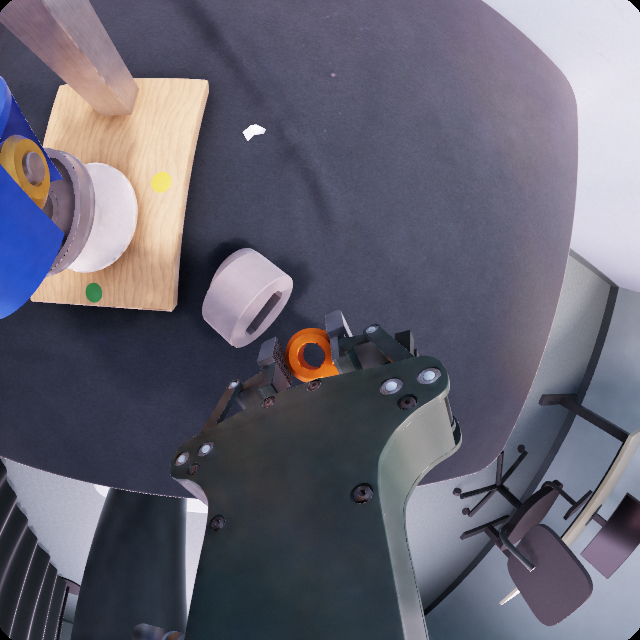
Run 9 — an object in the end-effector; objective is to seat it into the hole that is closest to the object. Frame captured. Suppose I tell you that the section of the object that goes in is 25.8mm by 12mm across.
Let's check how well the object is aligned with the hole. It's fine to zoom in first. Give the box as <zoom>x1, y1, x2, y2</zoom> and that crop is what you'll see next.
<zoom>220, 230, 390, 400</zoom>
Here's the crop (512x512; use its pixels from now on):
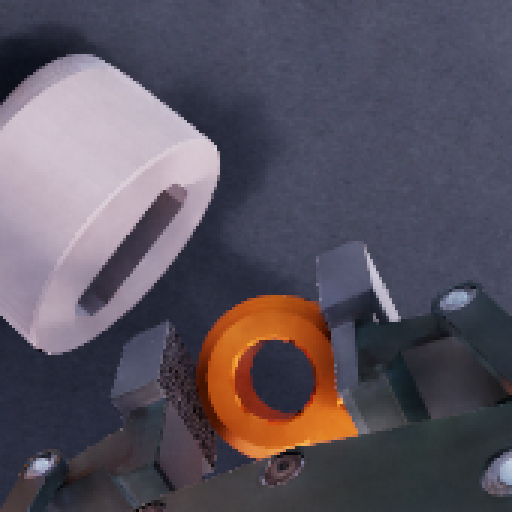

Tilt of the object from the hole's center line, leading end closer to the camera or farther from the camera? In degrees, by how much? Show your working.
If it were straight, the object would be seen about 78° from end-on
It's seen about 79° from end-on
Its tail end leans 79 - 78 = 1° farther from the camera, so its leading end points closer to the camera
Answer: 1° closer

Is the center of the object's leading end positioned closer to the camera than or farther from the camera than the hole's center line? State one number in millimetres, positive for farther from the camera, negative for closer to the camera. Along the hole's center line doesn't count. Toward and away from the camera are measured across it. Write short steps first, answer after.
Leading end at [218, 326], hole at [131, 251]
Gap along the axis ≈ 19.0 mm
Pushed straight in, it lands at [132, 255]
Its miss has a component of 3.0 px farther from the camera
Scale that way ≈ 1.95 px/mm
Offset = 3.0 / 1.95 = 1.5 mm
Answer: 1.5

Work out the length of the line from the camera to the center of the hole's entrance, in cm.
15.2 cm

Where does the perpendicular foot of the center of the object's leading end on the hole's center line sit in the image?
[218, 324]
